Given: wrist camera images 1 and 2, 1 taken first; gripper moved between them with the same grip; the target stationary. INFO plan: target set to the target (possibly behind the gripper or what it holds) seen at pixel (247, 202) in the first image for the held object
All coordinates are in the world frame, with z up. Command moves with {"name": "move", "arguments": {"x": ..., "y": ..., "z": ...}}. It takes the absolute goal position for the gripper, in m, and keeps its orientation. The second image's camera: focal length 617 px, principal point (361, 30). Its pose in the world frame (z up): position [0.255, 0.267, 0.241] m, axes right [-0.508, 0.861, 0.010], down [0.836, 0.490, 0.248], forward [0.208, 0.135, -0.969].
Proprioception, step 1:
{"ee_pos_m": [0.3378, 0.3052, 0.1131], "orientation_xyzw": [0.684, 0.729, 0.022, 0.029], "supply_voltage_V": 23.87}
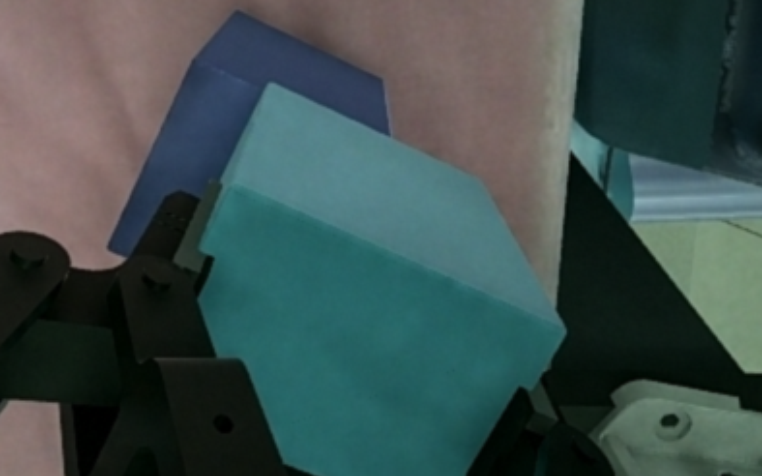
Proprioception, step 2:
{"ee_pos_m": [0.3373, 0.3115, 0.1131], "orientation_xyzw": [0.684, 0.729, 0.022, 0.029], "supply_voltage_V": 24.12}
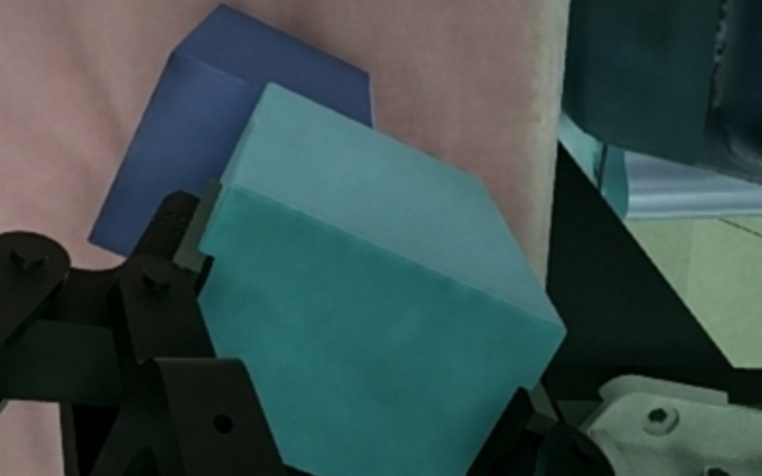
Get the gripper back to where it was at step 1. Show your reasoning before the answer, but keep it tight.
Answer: Now at [0.3373, 0.3115, 0.1131]
Move by [0.0005, -0.0063, 0.0000]
x: 0.3373 + 0.0005 = 0.3378
y: 0.3115 - 0.0063 = 0.3052
z: 0.1131 + 0.0000 = 0.1131
Final answer: {"name": "move", "arguments": {"x": 0.3378, "y": 0.3052, "z": 0.1131}}
